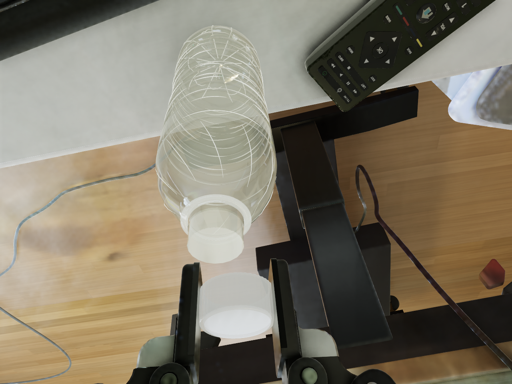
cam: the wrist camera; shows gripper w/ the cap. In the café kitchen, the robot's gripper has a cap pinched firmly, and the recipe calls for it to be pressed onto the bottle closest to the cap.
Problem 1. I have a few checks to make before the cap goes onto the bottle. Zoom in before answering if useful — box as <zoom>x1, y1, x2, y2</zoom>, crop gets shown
<zoom>150, 190, 330, 370</zoom>
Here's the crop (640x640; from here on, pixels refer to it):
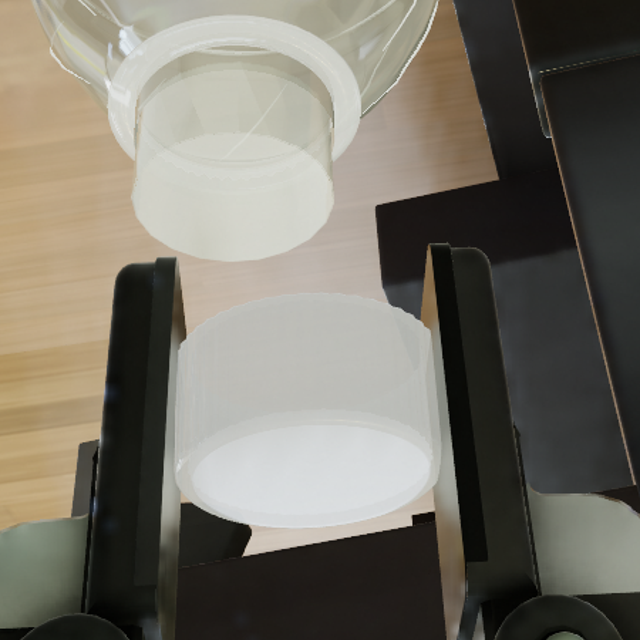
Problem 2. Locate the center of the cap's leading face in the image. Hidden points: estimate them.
(307, 360)
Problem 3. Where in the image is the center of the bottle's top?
(233, 200)
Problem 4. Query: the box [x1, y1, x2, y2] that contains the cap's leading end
[174, 291, 437, 420]
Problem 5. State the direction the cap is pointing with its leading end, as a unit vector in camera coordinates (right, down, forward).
[-0.07, -0.73, 0.68]
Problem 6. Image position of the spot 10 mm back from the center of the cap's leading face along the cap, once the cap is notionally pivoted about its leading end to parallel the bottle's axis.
(309, 442)
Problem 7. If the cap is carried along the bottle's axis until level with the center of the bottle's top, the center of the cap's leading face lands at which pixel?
(303, 225)
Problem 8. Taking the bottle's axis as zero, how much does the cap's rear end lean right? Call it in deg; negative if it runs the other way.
0
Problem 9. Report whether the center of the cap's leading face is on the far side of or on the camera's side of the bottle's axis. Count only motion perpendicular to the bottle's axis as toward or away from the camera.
far side
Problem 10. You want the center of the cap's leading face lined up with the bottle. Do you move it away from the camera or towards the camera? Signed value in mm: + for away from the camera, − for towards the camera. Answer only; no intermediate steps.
-4.9
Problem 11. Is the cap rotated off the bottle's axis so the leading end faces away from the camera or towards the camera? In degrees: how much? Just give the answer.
towards, 5°
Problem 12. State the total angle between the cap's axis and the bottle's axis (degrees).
5°
